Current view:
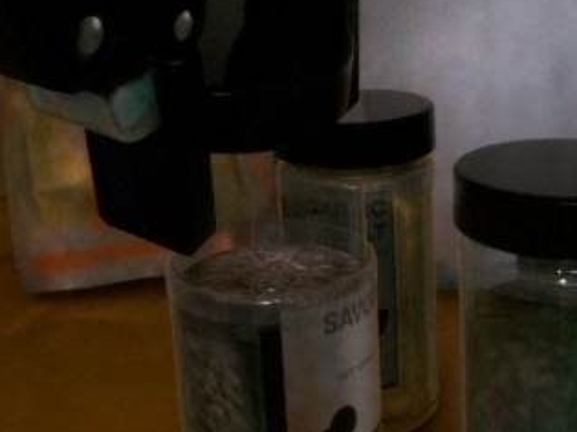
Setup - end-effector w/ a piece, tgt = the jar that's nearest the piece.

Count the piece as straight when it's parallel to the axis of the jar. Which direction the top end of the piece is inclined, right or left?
It is inclined to the right.
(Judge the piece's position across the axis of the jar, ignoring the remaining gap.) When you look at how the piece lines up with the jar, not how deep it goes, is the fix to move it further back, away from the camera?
Yes
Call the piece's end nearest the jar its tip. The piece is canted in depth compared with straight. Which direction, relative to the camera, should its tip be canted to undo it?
Toward the camera
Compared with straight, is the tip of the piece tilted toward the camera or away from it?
The tip is tilted 18° away from the camera.
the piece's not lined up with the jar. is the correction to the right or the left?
to the right
